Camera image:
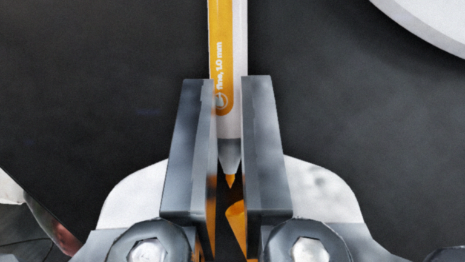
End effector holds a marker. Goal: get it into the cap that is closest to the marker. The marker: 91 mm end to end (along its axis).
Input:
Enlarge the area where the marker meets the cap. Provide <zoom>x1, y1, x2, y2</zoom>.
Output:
<zoom>140, 50, 330, 240</zoom>
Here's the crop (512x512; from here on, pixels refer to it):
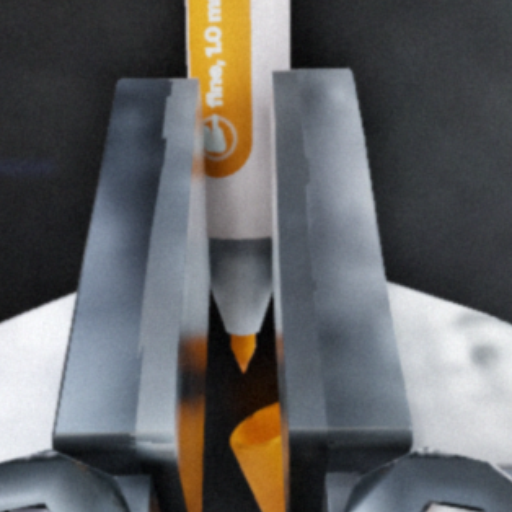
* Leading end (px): (243, 373)
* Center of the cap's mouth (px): (270, 423)
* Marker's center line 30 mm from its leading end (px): (238, 96)
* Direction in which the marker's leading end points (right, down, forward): [0.02, 0.99, 0.17]
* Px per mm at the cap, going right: 8.7
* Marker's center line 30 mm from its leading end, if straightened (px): (126, 121)
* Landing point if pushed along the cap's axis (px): (272, 435)
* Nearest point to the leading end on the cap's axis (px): (242, 363)

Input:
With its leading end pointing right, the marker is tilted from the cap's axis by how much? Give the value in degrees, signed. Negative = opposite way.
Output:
-22.6

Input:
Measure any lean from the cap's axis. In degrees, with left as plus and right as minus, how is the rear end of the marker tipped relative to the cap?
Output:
-22.6°

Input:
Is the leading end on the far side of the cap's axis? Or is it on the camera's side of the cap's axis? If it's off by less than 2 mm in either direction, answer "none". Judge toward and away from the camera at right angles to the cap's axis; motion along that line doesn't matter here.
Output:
Camera's side

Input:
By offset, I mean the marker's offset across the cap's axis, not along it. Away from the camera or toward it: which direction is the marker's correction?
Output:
Away from the camera.

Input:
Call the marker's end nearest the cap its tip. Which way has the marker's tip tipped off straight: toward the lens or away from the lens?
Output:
Away from the lens, by 4.3°.
